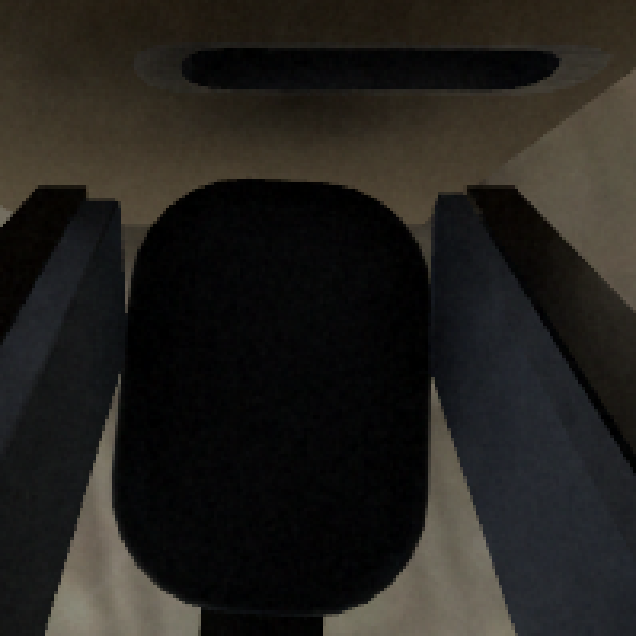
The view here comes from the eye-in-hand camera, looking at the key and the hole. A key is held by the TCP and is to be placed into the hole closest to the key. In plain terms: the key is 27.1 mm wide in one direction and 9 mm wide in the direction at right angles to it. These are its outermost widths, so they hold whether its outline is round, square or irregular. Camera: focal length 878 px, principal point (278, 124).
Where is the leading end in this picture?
(287, 182)

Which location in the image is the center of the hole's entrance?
(369, 71)

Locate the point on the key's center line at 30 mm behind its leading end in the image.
(266, 531)

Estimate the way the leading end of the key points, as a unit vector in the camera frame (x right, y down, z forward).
[0.06, -0.97, 0.24]

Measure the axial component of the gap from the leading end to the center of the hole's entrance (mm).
5 mm

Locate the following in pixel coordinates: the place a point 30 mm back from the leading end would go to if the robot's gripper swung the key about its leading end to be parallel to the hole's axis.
(291, 533)

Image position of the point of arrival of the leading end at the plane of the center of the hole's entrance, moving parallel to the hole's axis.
(286, 131)

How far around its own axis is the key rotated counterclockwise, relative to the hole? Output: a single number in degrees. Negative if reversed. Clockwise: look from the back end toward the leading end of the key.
+3

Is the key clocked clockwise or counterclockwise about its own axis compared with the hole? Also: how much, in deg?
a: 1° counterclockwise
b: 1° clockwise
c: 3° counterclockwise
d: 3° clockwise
c

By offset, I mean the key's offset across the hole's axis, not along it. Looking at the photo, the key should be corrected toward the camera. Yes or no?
Yes

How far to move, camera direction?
18 mm toward the camera.

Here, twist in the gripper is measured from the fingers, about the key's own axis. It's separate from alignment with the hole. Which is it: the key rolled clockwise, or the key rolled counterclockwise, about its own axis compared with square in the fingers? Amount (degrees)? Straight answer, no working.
Counterclockwise, 1°

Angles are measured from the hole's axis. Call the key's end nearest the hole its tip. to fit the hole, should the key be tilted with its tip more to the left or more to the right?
left

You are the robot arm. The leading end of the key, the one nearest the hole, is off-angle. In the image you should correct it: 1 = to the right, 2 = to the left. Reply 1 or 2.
2

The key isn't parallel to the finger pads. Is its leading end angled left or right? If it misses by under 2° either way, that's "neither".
Right

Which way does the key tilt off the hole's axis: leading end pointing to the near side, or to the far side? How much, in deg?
Near side, 1°
